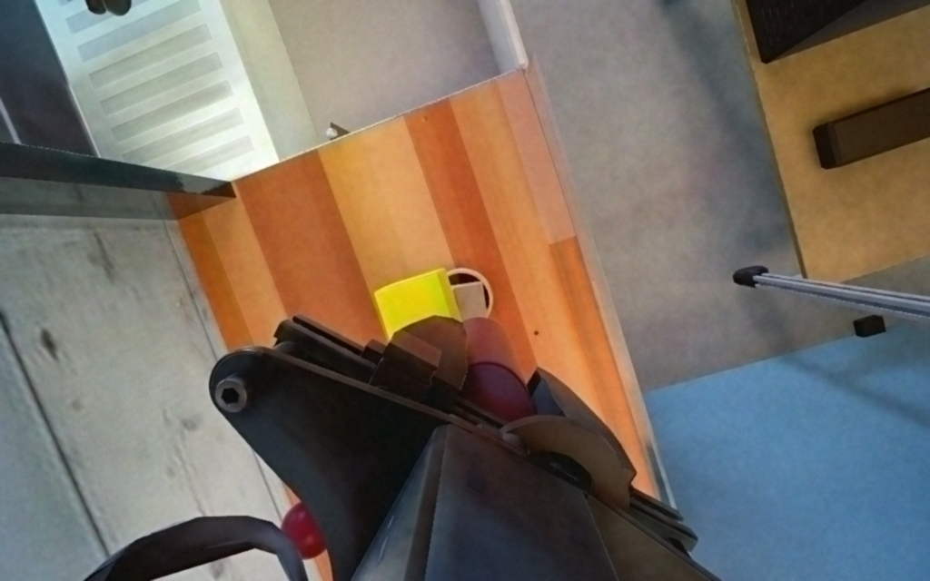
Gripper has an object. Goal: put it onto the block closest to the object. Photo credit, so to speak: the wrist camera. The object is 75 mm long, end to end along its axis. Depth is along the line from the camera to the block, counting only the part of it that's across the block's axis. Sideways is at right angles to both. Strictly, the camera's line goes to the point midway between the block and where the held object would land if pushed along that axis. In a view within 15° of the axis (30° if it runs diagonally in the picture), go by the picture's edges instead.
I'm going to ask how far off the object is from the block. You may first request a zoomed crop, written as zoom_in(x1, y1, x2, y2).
zoom_in(340, 210, 700, 570)
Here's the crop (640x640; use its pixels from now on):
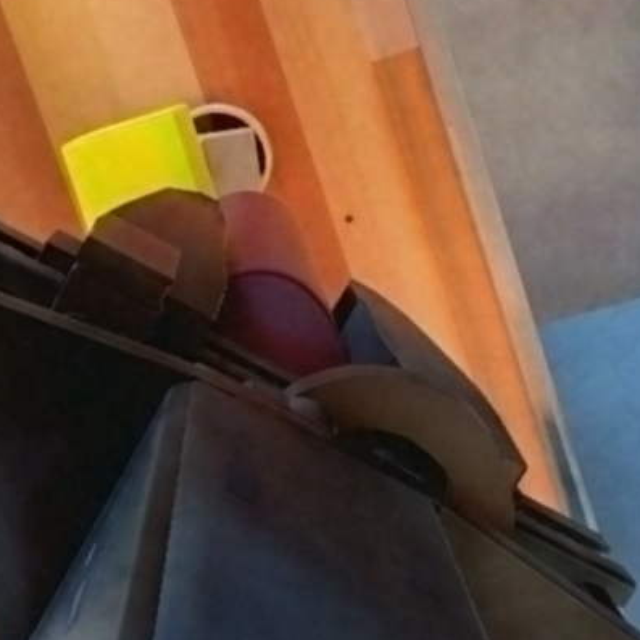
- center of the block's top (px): (153, 247)
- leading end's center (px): (247, 246)
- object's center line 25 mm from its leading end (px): (248, 279)
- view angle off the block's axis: 18°
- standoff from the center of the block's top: 3 mm
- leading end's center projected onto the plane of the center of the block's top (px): (247, 243)

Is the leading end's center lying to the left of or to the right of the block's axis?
right

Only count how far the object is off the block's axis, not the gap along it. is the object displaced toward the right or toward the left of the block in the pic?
toward the right

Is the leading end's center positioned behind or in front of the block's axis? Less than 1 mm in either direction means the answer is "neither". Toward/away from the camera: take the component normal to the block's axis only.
in front

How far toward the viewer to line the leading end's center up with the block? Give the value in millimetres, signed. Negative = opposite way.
-10
